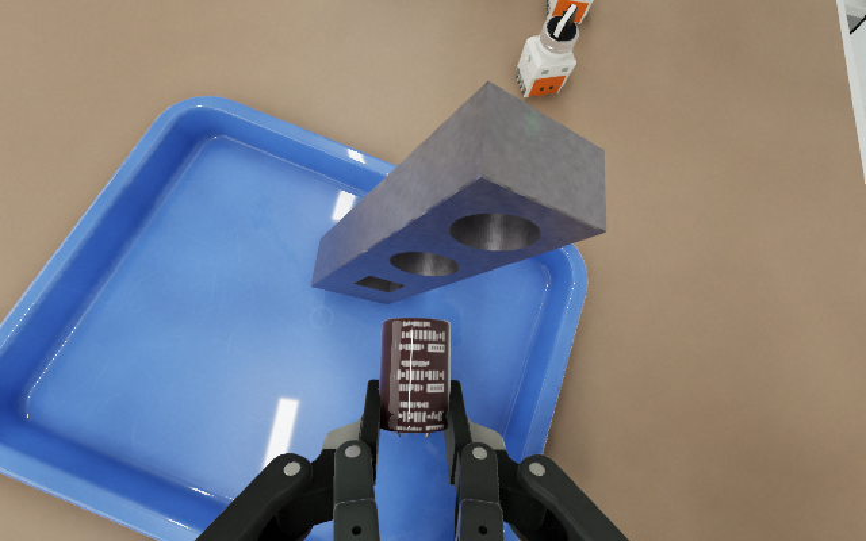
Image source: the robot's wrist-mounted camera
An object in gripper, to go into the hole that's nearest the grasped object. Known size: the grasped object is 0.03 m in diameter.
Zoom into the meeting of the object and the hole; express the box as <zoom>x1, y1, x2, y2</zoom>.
<zoom>250, 160, 570, 480</zoom>
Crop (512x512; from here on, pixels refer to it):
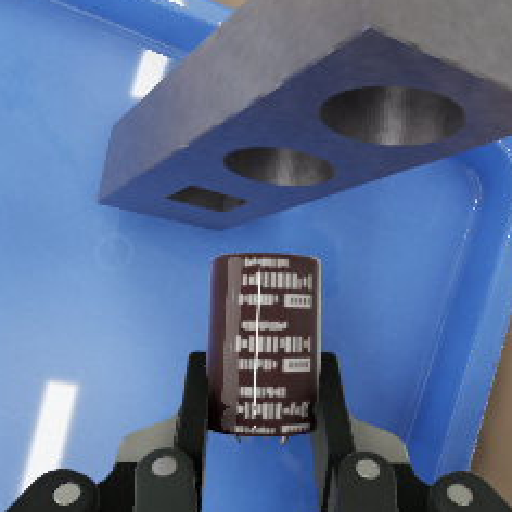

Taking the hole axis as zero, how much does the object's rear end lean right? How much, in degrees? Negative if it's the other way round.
+5

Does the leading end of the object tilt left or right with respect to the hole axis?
Left

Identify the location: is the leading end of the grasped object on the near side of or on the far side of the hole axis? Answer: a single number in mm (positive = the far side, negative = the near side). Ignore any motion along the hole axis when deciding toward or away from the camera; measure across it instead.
-13

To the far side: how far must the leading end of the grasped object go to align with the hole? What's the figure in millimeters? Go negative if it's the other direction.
+13

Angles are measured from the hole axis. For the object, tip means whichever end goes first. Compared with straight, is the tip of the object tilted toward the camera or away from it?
The tip is tilted 5° toward the camera.

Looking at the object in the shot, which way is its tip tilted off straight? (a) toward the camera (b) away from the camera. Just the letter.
a
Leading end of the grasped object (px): [266, 257]
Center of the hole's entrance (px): [279, 168]
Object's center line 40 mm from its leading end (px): [261, 411]
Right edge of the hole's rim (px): [335, 174]
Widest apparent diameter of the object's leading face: 109 px
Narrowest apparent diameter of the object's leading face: 11 px
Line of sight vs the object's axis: 85 deg
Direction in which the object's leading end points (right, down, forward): [0.02, -0.98, 0.22]
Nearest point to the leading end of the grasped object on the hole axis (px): [267, 266]
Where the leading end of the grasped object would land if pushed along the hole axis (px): [278, 153]
